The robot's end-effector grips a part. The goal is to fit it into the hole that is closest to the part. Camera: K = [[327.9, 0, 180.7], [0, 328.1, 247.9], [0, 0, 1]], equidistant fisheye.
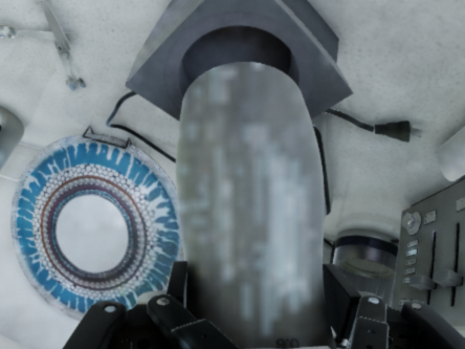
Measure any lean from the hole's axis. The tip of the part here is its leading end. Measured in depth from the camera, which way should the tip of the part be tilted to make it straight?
Away from the camera
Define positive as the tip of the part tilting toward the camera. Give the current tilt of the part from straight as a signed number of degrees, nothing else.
11
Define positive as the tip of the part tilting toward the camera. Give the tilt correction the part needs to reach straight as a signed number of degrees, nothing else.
-11
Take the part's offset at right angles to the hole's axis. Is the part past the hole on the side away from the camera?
Yes
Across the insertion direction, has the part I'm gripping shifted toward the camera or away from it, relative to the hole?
It has shifted away from the camera.
